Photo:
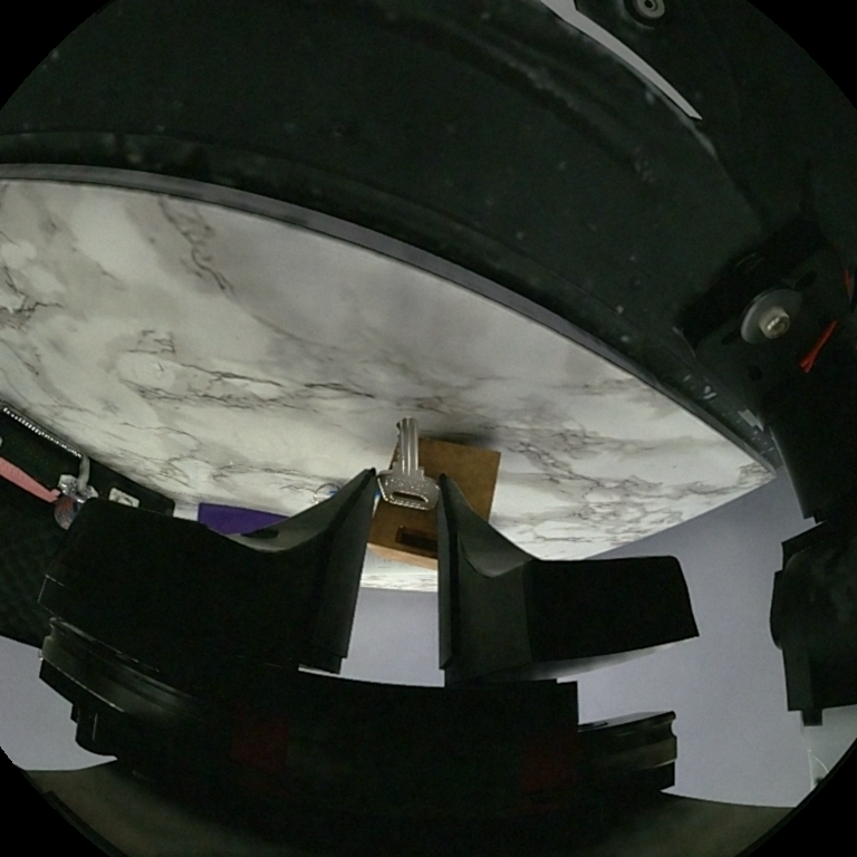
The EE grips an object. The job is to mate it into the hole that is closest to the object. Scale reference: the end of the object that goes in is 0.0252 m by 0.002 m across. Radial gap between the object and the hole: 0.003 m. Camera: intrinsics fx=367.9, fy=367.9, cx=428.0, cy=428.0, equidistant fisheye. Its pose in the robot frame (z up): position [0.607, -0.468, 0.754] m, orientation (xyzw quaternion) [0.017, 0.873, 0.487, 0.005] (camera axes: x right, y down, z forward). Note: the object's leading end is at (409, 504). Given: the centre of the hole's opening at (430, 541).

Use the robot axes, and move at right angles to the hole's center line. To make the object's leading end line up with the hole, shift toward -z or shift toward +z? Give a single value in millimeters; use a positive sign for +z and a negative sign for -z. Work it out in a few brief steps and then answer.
Move to the right ≈ 3.7 mm, along [-0.95, -0.04, -0.31]
Move further from the camera ≈ -16.9 mm, along [0.31, 0.01, -0.95]
z: 3.7 × -0.31 + -16.9 × -0.95 = 14.9 mm
Answer: 14.9

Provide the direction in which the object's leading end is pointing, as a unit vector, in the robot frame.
[0.06, 0.97, 0.24]

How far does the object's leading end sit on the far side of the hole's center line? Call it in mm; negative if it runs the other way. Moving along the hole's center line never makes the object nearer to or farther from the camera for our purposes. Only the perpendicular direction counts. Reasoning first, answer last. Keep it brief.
Leading end at (409, 504), hole at (430, 541)
Gap along the axis ≈ 7.1 mm
Pushed straight in, it lands at (410, 510)
Its miss has a component of 36.5 px further from the camera
Scale that way ≈ 2.16 px/mm
Offset = 36.5 / 2.16 = 16.9 mm
Answer: 16.9

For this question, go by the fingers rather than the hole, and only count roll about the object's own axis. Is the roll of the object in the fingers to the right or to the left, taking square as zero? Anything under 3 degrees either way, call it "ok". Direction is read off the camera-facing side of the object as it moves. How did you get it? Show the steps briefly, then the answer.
Across its leading end, its midline runs from (385, 499) to (432, 509)
Square in the fingers, that would run from (384, 503) to (433, 506)
So it's rolled about 9° to the left
Answer: left

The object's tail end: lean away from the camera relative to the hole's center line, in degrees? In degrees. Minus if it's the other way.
11

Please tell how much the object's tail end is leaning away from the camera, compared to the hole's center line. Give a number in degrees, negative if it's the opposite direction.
11

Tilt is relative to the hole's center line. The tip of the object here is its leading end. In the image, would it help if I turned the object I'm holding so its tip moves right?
Yes

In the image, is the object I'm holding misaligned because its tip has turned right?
No

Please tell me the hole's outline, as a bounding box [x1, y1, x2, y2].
[393, 525, 468, 558]

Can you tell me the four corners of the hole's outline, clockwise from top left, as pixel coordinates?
(398, 525), (468, 540), (464, 558), (393, 542)

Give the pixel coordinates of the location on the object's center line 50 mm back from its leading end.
(407, 419)

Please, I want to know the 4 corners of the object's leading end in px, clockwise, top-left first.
(386, 497), (433, 507), (432, 511), (384, 501)

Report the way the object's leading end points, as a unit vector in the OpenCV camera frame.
[-0.03, 0.71, 0.70]

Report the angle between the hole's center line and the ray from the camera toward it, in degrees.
15 degrees
